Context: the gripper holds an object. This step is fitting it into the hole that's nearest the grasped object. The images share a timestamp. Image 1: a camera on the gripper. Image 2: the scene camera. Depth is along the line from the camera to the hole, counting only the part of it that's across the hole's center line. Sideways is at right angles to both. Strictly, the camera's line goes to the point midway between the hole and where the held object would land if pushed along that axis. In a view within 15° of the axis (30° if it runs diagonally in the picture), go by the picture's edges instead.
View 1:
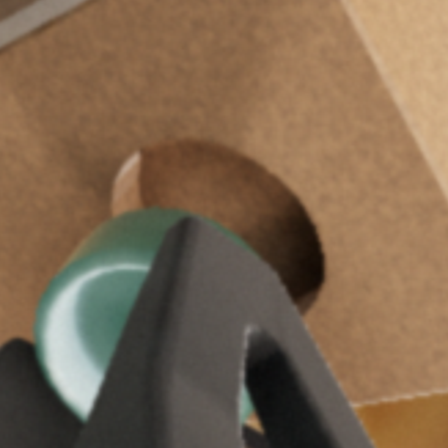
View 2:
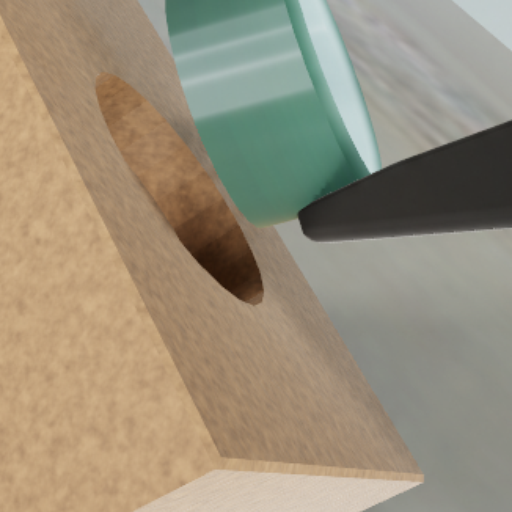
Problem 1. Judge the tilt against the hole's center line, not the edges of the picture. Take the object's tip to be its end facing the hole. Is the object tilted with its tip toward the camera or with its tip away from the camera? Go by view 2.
It's tilted 4° with its tip away from the camera.
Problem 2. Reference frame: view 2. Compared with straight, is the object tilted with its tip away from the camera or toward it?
It's tilted with its tip away from the camera.
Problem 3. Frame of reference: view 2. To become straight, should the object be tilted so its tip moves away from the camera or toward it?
It should be tilted so its tip moves toward the camera.
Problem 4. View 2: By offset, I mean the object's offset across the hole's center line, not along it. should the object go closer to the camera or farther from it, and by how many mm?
farther from the camera, 1.2 mm
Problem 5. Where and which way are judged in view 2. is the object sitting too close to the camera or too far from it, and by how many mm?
too close to the camera, 1.2 mm
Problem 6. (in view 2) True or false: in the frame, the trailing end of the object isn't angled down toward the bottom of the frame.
False
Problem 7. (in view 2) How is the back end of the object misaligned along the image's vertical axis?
Tilted down
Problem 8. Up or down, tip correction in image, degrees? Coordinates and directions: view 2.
Down 15°
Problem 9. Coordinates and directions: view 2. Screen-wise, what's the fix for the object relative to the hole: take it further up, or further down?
Take it further down on the screen.
